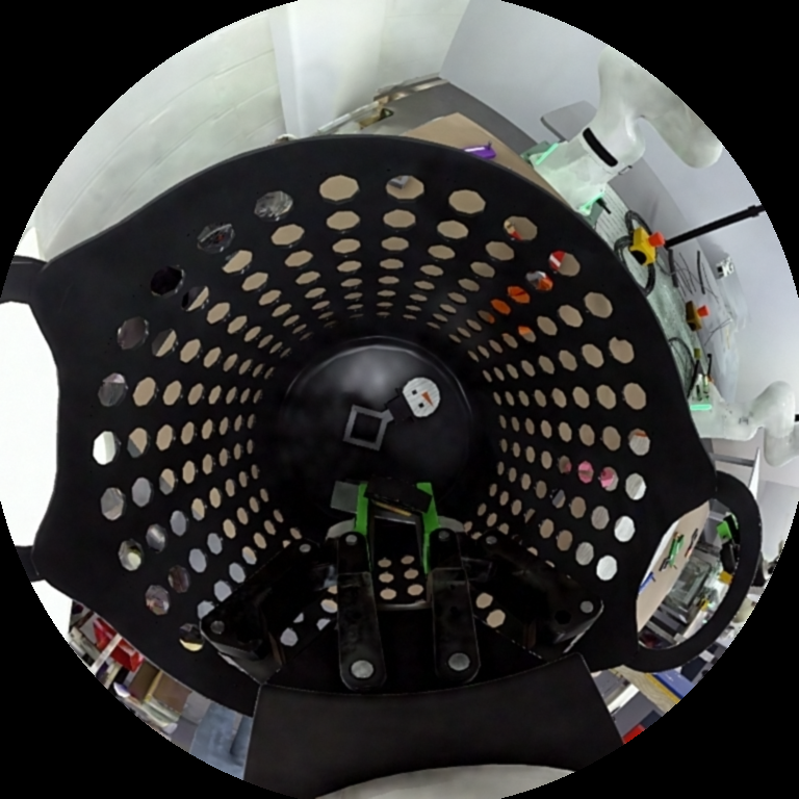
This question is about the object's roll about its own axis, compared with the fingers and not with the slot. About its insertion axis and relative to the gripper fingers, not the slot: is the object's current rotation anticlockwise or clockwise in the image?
clockwise
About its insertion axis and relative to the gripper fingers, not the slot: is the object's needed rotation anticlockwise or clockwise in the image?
anticlockwise
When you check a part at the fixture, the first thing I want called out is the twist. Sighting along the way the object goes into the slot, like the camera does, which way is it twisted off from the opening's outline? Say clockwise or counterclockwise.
clockwise
